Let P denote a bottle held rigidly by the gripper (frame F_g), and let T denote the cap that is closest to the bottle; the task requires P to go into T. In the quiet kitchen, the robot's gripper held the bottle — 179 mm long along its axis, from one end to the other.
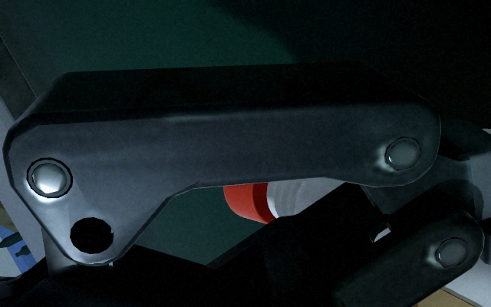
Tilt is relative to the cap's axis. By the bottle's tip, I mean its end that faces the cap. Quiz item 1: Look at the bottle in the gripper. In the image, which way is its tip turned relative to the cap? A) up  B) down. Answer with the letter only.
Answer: A
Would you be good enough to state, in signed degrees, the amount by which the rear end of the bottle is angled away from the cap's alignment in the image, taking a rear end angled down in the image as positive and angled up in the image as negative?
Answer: +8°
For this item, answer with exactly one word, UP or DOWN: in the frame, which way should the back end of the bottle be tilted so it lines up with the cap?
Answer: UP
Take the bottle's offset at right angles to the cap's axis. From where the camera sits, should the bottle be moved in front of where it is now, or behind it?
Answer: behind
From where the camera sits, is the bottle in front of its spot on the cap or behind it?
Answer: in front
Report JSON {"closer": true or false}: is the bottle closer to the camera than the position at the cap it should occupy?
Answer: {"closer": true}
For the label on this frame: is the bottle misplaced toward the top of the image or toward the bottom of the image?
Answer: Top
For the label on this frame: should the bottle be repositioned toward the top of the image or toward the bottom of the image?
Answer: Bottom
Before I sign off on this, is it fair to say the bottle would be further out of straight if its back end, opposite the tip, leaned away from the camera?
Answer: No
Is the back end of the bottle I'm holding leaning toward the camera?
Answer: Yes.
